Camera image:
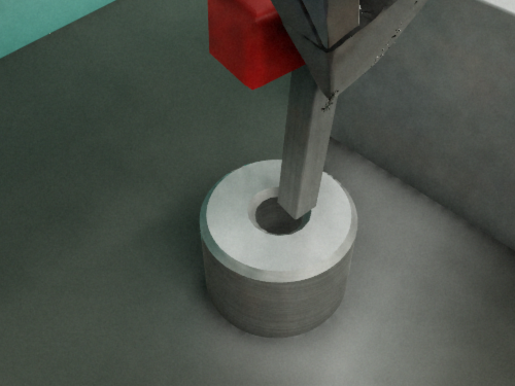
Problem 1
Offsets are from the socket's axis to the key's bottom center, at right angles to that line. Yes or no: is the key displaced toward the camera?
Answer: Yes

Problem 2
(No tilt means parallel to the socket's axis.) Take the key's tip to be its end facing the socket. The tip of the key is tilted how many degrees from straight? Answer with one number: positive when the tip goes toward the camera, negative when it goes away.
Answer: -6°

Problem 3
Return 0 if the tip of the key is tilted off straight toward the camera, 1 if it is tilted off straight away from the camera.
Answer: 1

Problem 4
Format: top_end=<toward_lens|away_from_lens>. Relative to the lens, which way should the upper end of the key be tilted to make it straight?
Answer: top_end=away_from_lens

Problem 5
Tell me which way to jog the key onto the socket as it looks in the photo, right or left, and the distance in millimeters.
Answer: Left, 4.6 millimeters

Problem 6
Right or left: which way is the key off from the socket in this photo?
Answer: It's off to the right.

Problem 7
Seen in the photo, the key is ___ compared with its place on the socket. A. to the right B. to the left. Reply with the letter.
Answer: A

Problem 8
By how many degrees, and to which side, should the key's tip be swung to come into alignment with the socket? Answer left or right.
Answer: 3 degrees, right

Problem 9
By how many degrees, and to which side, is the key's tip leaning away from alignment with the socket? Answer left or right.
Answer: 3 degrees, left
